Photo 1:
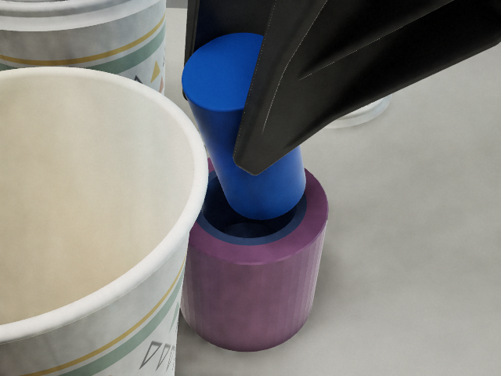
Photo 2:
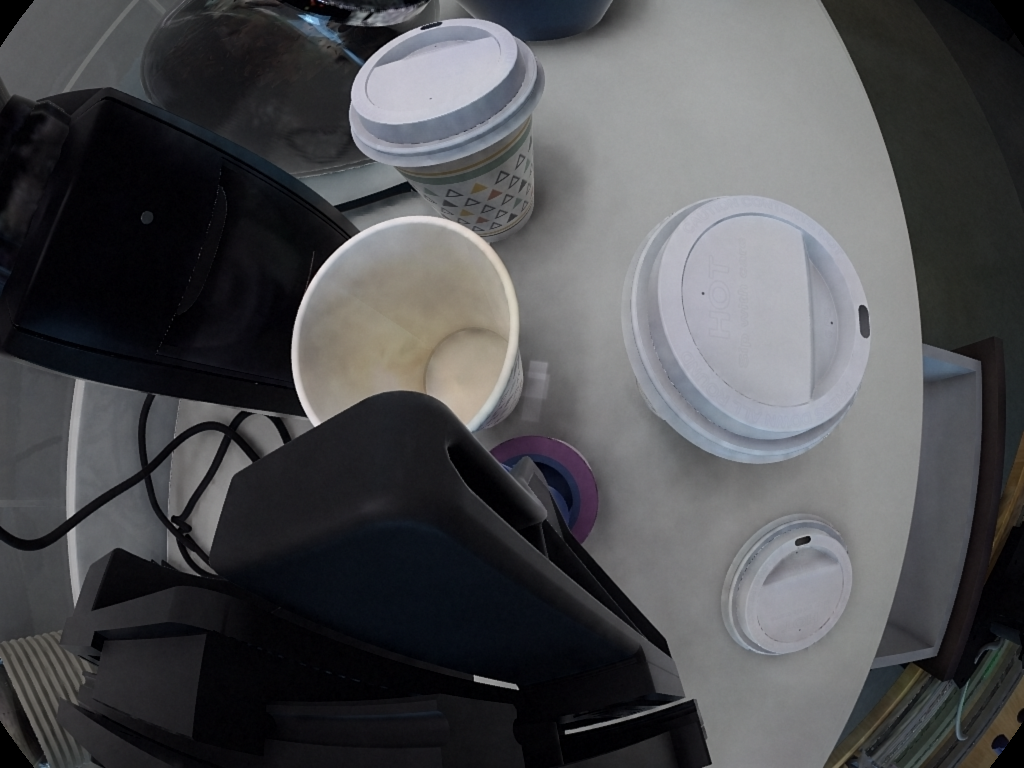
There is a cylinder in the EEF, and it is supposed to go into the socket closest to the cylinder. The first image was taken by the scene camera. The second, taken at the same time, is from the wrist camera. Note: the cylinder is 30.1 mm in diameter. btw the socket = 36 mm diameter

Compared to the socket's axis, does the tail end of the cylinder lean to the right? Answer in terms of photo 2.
no

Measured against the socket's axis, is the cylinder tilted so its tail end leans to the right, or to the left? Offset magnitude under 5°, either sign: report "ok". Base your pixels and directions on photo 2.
left

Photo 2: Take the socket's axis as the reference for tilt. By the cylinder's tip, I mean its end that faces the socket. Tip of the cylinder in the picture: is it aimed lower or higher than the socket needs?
lower

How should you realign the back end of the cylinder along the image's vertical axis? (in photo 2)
Tilt it down

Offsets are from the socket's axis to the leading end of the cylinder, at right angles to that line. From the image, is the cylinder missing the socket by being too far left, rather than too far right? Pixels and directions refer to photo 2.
No

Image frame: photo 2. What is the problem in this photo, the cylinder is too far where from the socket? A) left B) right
B

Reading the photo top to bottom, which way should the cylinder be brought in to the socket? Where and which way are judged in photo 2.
Toward the top

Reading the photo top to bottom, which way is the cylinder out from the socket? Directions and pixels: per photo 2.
Toward the bottom

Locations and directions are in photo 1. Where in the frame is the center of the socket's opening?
(249,200)

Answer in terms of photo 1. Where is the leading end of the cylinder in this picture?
(264,184)

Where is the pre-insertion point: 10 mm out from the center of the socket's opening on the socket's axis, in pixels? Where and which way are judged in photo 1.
(249,180)

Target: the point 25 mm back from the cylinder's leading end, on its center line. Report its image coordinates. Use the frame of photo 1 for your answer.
(253,142)

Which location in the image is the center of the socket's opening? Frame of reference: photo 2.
(531,501)

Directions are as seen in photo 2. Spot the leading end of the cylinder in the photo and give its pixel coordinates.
(534,517)

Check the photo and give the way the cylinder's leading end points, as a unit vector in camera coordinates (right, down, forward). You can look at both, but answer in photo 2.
[0.35, 0.35, 0.87]

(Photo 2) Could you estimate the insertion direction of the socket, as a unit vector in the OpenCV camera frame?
[0.17, 0.14, 0.98]

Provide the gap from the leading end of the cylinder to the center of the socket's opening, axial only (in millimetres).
6 mm

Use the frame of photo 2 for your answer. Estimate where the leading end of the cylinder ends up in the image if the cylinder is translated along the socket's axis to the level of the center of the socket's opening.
(536,515)

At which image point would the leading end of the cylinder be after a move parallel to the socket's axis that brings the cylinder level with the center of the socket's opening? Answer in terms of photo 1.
(264,195)
